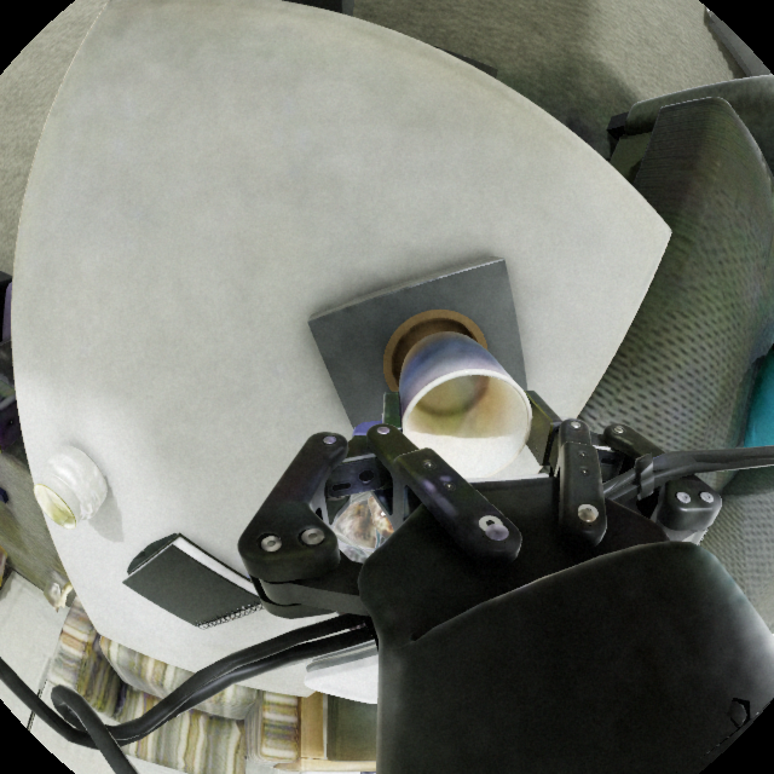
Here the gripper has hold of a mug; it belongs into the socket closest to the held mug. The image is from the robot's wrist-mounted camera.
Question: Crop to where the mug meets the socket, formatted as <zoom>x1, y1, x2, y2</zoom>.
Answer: <zoom>320, 240, 540, 460</zoom>
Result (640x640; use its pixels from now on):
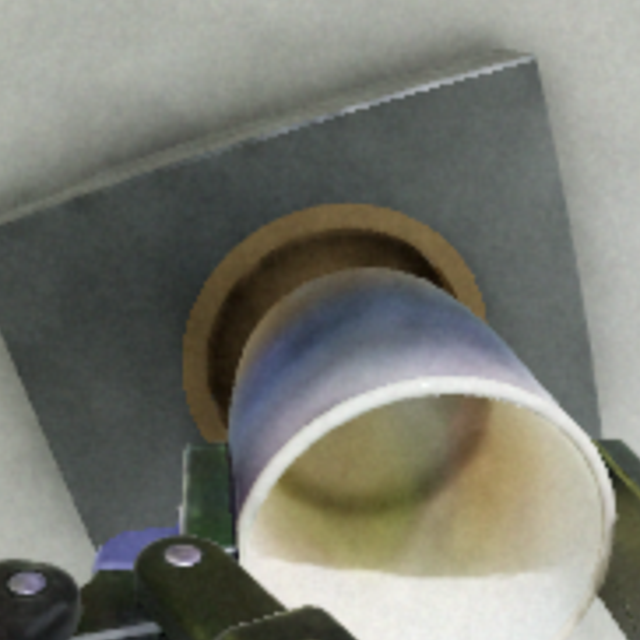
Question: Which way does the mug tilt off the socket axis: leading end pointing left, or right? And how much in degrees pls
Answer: 5° right
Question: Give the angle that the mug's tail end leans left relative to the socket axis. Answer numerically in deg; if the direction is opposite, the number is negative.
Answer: 5
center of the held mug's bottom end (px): [362, 387]
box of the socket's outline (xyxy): [206, 227, 466, 478]
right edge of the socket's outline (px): [466, 356]
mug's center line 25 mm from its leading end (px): [383, 441]
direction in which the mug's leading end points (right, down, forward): [-0.01, -0.44, 0.90]
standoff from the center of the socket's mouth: 19.2 mm
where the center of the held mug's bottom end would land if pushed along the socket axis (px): [341, 355]
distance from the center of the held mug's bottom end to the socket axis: 0.9 mm
